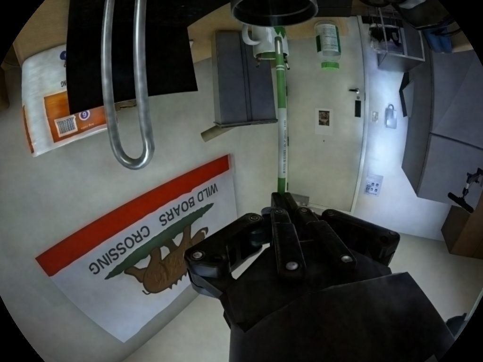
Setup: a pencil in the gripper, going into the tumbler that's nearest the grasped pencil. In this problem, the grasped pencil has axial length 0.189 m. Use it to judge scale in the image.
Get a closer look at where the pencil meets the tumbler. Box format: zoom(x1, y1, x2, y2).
zoom(210, 0, 360, 150)
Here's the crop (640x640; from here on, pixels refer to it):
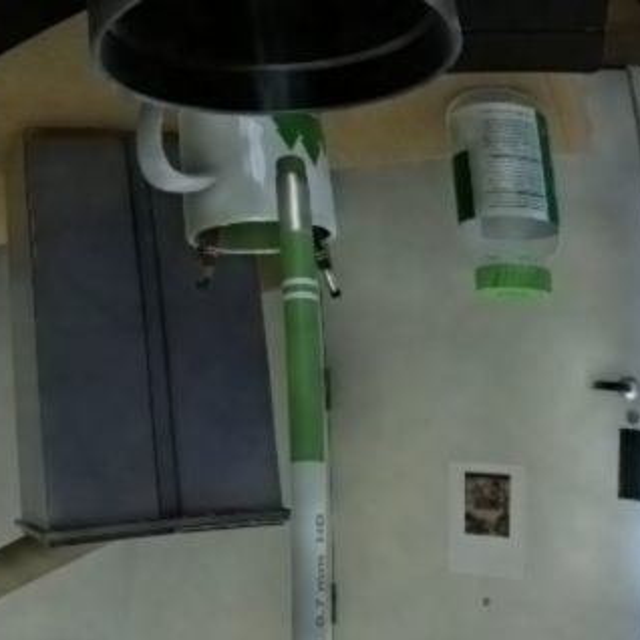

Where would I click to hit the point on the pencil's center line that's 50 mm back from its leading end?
(304, 375)

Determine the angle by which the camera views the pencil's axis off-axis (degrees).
61.4°

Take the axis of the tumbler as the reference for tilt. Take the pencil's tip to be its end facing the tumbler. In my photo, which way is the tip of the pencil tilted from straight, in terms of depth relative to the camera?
Away from the camera

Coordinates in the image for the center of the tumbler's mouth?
(277, 53)

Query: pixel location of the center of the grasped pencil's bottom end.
(290, 159)

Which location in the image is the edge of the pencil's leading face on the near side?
(289, 153)

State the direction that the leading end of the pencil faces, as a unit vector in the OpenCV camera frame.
[-0.03, -0.96, -0.27]

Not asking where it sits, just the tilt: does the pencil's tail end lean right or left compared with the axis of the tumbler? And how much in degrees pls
left, 0.7°

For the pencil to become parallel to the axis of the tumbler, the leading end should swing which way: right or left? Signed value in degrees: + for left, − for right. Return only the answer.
0.7

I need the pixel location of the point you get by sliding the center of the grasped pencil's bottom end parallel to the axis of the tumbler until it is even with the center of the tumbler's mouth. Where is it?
(277, 50)
